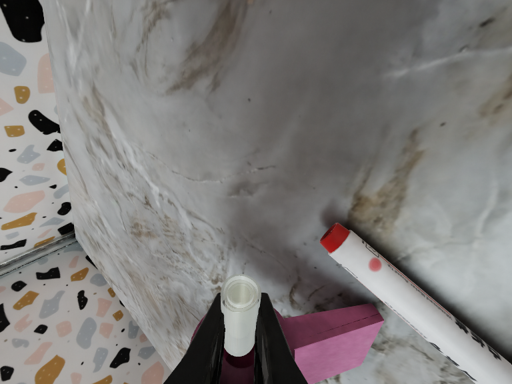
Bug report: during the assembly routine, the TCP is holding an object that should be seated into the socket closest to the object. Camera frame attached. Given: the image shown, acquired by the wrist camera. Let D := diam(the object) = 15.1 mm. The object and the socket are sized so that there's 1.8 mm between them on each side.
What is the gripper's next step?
Swing the object's rear end 6° away from the viewer, pivoting on its leading end. Shift the object 1.5 mm to the right and 1.6 mm toward the viewer. Then guide it straight in.
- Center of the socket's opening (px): (242, 343)
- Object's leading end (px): (238, 336)
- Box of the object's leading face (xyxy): [222, 319, 255, 356]
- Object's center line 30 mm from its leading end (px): (240, 300)
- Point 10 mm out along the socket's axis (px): (242, 330)
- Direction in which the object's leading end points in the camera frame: [-0.06, 0.83, 0.55]
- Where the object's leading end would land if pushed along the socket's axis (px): (238, 339)
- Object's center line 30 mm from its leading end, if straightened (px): (238, 293)
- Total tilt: 6°
